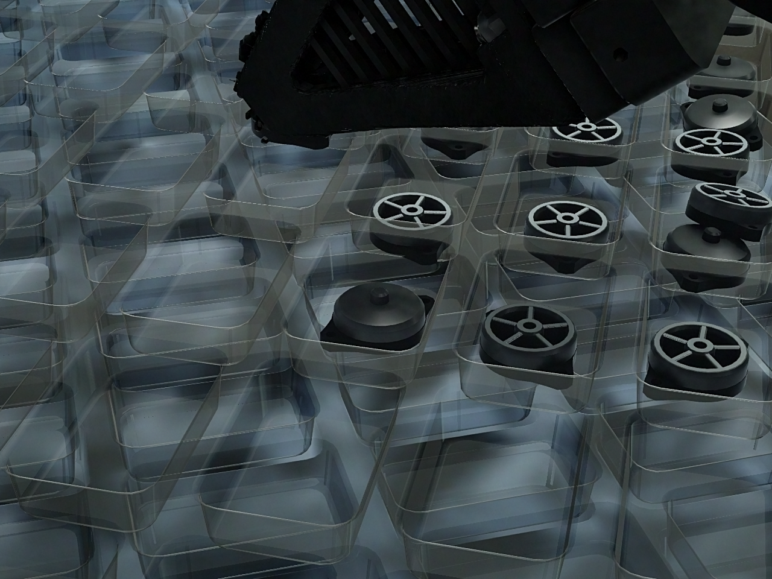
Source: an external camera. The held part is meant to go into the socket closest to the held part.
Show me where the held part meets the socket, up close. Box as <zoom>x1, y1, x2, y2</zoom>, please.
<zoom>130, 30, 420, 320</zoom>
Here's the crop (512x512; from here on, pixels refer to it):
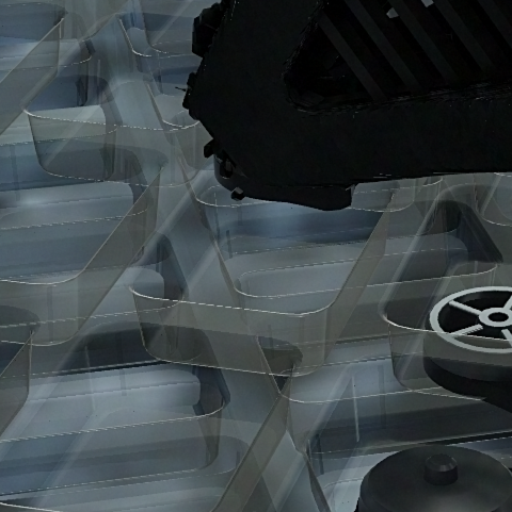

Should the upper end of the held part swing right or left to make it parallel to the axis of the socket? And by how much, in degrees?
0 degrees

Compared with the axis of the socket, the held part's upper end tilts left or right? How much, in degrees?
0 degrees

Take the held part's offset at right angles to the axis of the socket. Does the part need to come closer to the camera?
No.

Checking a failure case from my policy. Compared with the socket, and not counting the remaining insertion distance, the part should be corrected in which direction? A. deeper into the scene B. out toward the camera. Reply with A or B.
A
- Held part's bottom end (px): (290, 169)
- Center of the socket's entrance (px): (266, 232)
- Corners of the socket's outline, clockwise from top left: (217, 157), (402, 177), (322, 315), (117, 291)
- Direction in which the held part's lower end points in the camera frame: [-0.01, 0.86, 0.51]
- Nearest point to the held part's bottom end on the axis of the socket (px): (264, 139)
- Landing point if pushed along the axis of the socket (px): (292, 264)
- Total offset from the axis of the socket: 10.2 mm
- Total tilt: 0 degrees
